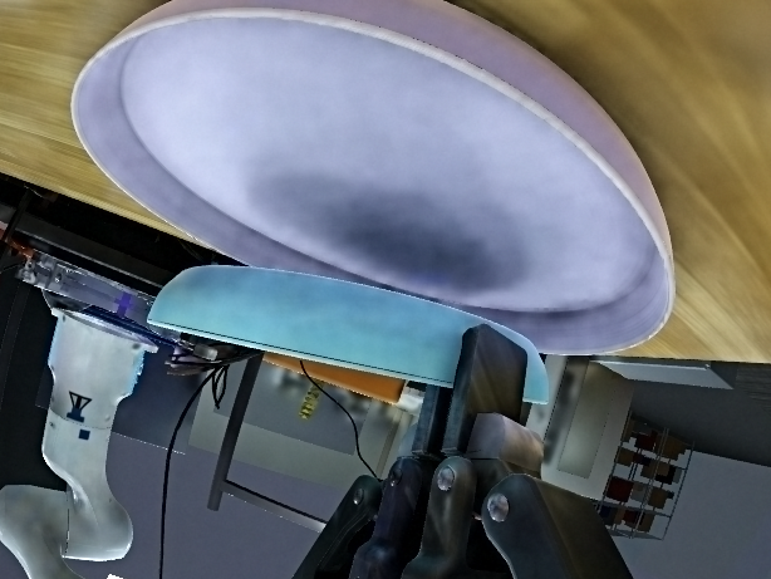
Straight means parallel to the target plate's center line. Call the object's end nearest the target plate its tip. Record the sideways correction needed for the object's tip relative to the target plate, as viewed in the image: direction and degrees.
Right, 8°

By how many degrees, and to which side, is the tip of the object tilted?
8° to the left

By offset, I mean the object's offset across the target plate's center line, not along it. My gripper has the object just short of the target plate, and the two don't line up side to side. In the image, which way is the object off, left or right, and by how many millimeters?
Right, 13 mm

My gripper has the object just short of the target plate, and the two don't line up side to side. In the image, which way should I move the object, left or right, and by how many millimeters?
Left, 13 mm

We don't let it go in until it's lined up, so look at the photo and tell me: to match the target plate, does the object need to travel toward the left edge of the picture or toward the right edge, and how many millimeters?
Toward the left edge, 13 mm

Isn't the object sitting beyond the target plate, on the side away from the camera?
Yes

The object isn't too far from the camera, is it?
Yes, it is.

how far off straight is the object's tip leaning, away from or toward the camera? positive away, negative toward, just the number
-2°

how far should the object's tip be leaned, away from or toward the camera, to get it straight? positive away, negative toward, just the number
+2°
